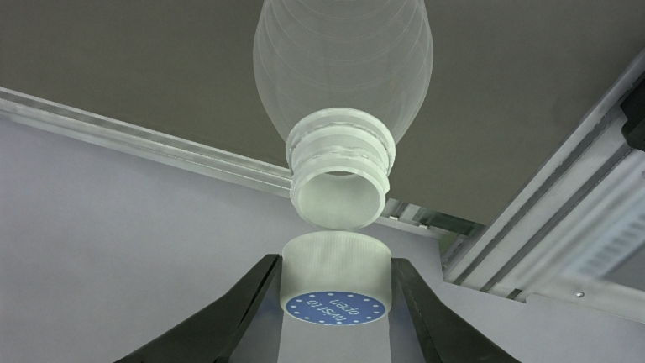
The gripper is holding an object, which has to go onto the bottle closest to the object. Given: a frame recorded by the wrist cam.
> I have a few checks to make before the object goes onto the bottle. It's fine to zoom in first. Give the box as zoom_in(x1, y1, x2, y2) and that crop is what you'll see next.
zoom_in(260, 160, 460, 360)
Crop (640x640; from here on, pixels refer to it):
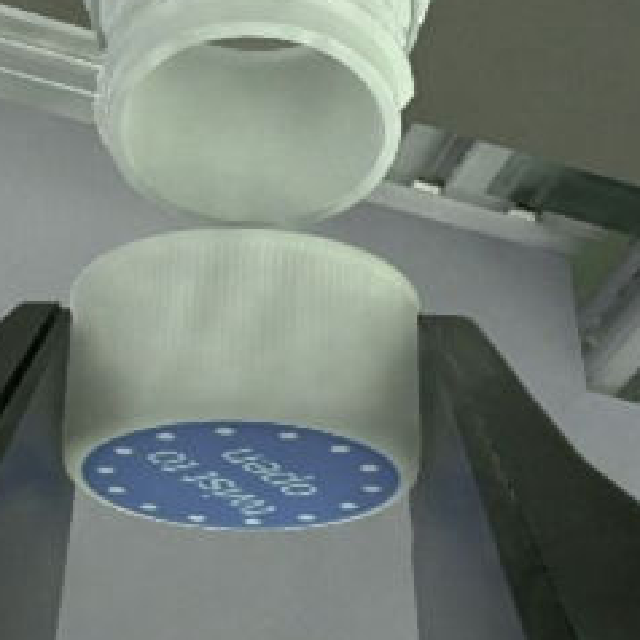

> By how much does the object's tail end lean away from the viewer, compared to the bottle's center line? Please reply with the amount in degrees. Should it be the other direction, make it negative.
14

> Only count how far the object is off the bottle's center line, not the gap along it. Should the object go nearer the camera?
Yes

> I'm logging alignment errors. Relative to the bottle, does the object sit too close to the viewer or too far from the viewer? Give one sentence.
It sits too far from the viewer.

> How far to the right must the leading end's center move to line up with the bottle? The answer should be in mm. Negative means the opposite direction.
0.2
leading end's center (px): [244, 306]
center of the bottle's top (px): [251, 135]
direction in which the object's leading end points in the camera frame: [0.04, -0.84, 0.54]
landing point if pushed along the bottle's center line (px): [245, 252]
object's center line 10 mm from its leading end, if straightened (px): [241, 401]
